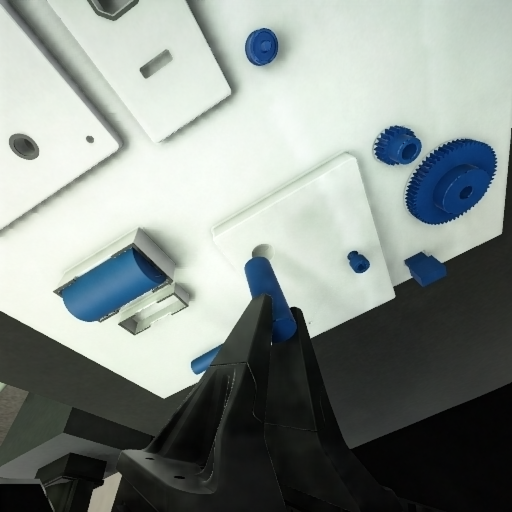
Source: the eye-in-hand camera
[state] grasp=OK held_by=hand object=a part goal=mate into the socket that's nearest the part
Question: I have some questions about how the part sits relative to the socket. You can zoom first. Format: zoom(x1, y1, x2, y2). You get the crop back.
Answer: zoom(160, 180, 330, 350)
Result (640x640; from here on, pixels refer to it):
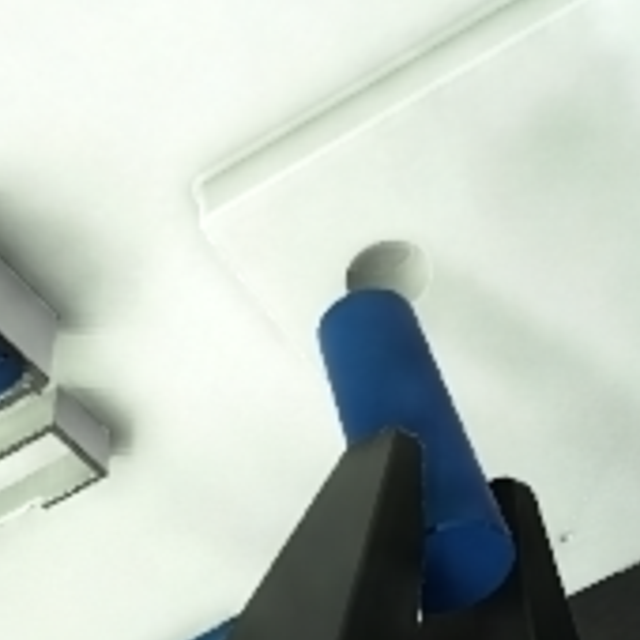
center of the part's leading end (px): (366,328)
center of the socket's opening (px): (388,277)
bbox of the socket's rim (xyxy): [346, 240, 431, 312]
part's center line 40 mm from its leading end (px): (431,514)
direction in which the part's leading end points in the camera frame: [-0.20, -0.55, 0.81]
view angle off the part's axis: 38.3°
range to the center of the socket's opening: 19.3 cm
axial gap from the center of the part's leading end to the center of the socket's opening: 31.5 mm
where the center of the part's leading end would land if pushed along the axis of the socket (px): (336,225)
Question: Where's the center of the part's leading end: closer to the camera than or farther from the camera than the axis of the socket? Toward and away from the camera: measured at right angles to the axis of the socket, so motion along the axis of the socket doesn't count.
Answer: closer
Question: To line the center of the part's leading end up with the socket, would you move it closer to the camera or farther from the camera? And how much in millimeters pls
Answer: farther, 15.1 mm
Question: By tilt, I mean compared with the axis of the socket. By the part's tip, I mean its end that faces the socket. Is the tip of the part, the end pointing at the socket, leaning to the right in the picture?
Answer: No
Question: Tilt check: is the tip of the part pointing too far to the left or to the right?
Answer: left
